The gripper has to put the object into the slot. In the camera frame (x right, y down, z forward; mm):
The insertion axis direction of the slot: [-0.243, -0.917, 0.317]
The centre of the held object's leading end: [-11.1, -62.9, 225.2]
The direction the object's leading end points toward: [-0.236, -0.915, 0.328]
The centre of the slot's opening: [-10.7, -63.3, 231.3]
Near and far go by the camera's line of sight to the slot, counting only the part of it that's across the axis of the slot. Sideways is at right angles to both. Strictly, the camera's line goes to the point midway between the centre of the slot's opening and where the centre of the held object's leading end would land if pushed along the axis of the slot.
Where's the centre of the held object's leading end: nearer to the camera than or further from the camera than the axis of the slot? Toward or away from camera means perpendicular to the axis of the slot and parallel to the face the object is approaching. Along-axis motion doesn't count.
Nearer
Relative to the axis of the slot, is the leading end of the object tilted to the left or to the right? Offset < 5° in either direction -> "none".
none
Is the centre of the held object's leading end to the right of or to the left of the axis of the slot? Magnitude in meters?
Left, 0.0003 m
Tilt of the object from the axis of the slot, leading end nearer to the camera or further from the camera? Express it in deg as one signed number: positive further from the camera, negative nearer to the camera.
0.7
